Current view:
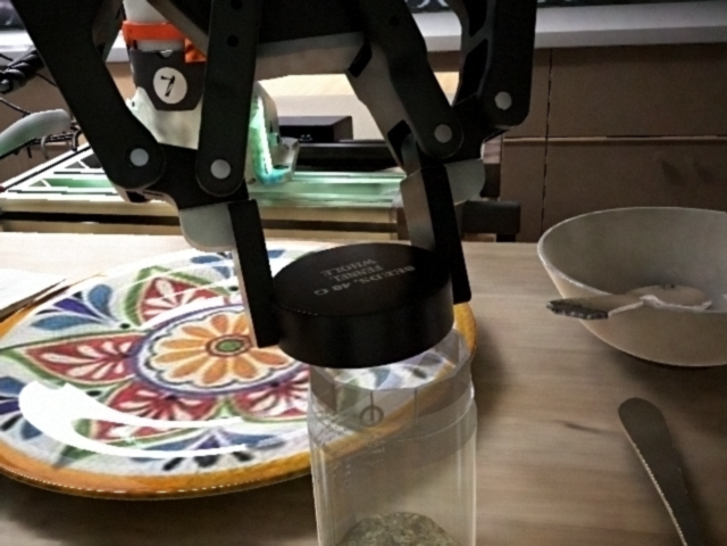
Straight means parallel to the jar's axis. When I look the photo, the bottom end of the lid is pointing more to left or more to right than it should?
right
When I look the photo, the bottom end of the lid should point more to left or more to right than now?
left
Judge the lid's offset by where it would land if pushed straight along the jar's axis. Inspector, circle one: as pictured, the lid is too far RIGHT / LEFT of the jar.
Left
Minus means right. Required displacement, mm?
-6.1 mm
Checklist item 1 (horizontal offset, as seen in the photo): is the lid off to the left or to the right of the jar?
Left
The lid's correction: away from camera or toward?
Toward the camera.
